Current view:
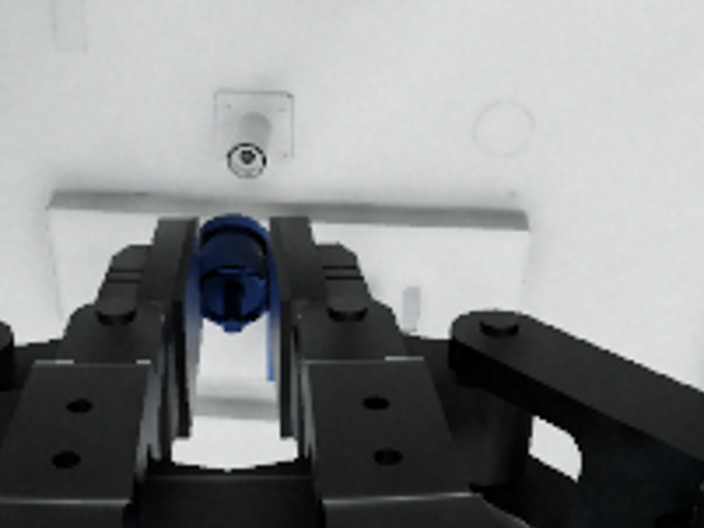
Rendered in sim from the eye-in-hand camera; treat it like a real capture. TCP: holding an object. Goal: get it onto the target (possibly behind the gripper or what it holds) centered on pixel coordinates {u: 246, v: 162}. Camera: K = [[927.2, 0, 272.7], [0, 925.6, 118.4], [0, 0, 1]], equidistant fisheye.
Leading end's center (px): (232, 245)
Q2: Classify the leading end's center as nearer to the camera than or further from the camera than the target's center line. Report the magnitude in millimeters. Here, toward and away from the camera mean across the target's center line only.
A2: Nearer, 3.1 mm
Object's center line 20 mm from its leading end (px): (231, 318)
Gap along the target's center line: 36.0 mm
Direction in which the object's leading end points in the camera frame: [-0.03, -0.47, 0.88]
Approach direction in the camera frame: [0.09, -0.44, 0.89]
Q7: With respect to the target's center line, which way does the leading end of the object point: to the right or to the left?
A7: Left
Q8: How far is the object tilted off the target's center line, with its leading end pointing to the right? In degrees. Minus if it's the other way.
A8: -7
